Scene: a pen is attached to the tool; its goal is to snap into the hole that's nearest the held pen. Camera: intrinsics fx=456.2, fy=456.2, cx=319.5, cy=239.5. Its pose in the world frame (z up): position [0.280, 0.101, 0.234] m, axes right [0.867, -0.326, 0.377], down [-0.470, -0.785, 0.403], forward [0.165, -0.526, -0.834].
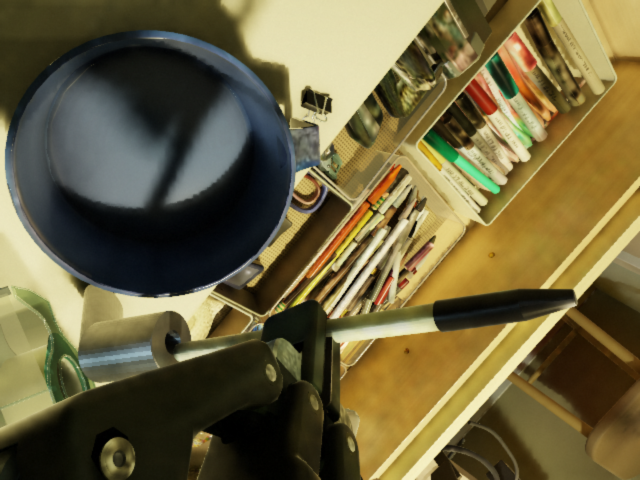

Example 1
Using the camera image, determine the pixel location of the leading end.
(180, 352)

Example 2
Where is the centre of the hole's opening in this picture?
(173, 342)

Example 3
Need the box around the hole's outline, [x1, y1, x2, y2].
[165, 329, 180, 354]

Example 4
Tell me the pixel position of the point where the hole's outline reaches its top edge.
(172, 329)

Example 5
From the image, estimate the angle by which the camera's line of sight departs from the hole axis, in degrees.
53°

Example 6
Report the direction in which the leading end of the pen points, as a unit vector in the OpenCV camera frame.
[-0.80, 0.23, 0.56]

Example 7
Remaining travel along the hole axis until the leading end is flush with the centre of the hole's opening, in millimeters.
3.5 mm

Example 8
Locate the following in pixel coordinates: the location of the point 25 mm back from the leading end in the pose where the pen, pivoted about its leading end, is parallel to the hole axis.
(231, 345)

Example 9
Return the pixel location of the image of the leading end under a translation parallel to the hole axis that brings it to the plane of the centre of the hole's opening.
(173, 353)

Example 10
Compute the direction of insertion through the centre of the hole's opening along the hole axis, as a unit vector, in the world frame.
[-0.85, 0.00, -0.53]

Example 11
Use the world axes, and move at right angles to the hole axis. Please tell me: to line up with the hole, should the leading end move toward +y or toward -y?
+y

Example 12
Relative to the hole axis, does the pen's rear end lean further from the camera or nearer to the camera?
Nearer
